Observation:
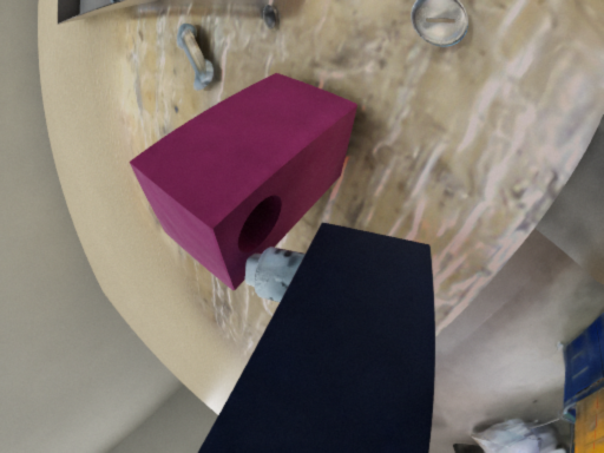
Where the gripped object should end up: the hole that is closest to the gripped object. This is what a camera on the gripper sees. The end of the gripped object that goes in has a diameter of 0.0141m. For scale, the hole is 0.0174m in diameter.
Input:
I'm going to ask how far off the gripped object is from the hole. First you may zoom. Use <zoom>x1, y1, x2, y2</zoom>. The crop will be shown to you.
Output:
<zoom>130, 170, 340, 380</zoom>
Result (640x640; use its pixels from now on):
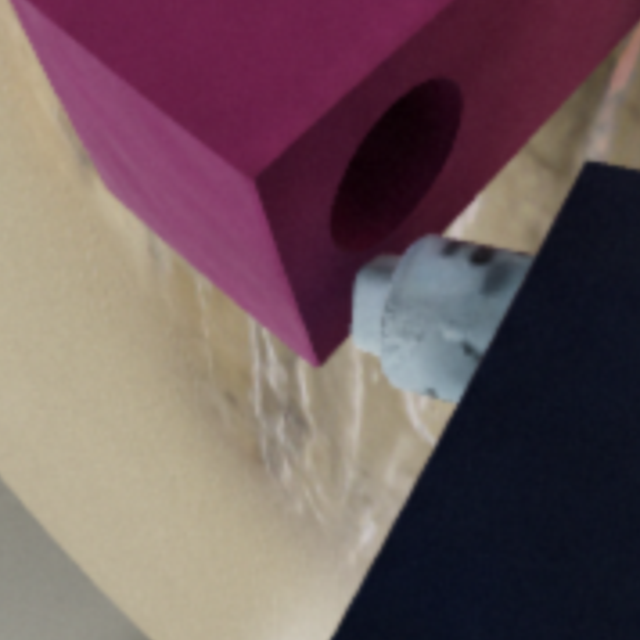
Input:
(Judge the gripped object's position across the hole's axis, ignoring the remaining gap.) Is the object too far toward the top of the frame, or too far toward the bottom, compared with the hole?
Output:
Too far toward the bottom
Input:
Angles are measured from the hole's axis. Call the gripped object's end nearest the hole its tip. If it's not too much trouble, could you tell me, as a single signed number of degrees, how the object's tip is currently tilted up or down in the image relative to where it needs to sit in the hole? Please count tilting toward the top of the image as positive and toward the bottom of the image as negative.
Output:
-21°
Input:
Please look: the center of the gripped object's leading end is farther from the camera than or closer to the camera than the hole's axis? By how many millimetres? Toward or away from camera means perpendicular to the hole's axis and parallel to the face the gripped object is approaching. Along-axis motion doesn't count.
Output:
4.9 mm farther
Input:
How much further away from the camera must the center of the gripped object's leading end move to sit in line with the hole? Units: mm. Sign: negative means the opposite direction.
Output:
-4.9
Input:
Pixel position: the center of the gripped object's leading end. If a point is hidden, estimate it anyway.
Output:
x=365, y=298
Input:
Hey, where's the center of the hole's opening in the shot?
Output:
x=399, y=167
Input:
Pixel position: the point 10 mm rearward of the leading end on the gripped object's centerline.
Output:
x=471, y=324
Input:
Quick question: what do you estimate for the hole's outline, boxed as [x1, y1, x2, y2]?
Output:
[330, 76, 462, 252]
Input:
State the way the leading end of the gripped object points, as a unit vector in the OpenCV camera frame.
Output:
[-0.96, -0.18, 0.23]
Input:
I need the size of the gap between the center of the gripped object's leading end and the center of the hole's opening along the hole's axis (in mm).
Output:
2.6
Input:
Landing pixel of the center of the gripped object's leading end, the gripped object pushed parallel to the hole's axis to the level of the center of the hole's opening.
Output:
x=344, y=282
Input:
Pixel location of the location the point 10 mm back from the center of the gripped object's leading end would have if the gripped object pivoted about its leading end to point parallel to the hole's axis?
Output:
x=454, y=363
